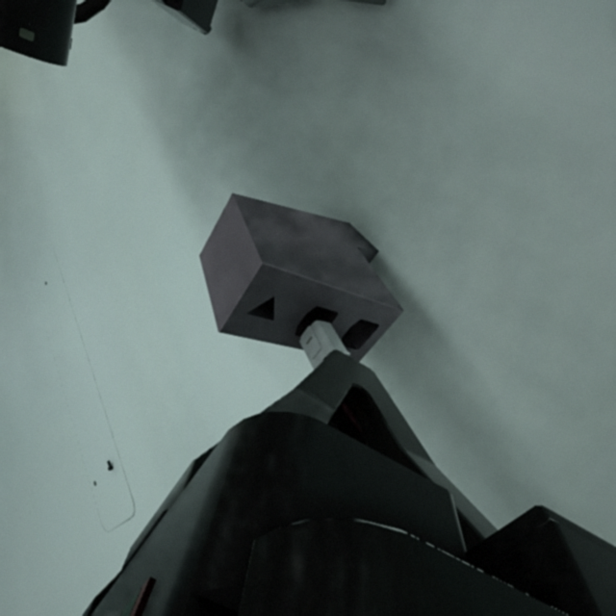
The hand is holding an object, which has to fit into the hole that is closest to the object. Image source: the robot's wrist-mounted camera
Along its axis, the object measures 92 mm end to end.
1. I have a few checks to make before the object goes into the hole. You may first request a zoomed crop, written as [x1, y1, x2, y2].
[260, 290, 360, 390]
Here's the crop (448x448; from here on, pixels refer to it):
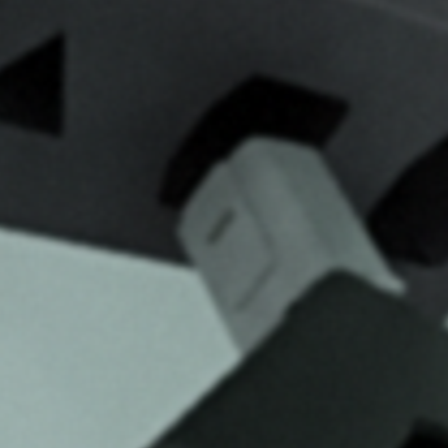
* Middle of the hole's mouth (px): (249, 152)
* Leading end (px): (243, 193)
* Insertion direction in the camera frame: [-0.32, -0.65, 0.69]
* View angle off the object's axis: 53 deg
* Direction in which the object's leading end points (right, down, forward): [-0.38, -0.66, 0.65]
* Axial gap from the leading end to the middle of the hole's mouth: 2.2 mm
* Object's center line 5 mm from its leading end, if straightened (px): (266, 241)

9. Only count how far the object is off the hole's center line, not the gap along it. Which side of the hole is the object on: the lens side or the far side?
the far side

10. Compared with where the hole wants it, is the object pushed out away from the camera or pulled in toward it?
Pushed out

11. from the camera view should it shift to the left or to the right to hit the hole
to the right

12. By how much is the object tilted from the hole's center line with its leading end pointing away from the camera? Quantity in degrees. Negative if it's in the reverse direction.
-3
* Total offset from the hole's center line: 2.2 mm
